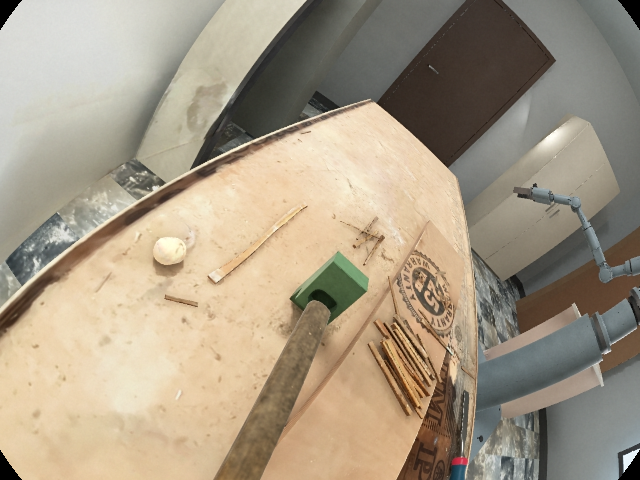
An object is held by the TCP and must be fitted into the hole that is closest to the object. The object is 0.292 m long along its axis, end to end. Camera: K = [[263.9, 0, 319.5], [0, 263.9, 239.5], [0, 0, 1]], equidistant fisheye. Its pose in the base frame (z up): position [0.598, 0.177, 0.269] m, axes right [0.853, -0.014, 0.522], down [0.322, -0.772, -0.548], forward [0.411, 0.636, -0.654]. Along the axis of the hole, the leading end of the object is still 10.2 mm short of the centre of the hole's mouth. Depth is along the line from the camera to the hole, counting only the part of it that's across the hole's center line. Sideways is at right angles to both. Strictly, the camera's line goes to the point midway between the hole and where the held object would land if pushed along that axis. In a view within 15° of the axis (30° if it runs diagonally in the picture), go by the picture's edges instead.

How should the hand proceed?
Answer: Tilt the object's back end 11° to the near side, pivoting on its leading end. Then slide it straight in.
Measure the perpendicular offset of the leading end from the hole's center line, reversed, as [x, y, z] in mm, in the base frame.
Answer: [0.2, 0.0, 0.4]
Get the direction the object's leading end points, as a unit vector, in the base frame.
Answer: [0.45, 0.88, -0.17]
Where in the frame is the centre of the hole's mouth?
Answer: [322, 302]
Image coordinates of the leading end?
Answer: [319, 307]
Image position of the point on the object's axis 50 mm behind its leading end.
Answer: [302, 344]
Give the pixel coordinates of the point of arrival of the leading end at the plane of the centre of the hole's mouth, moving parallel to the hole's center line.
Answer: [321, 302]
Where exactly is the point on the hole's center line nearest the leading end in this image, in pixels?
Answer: [319, 307]
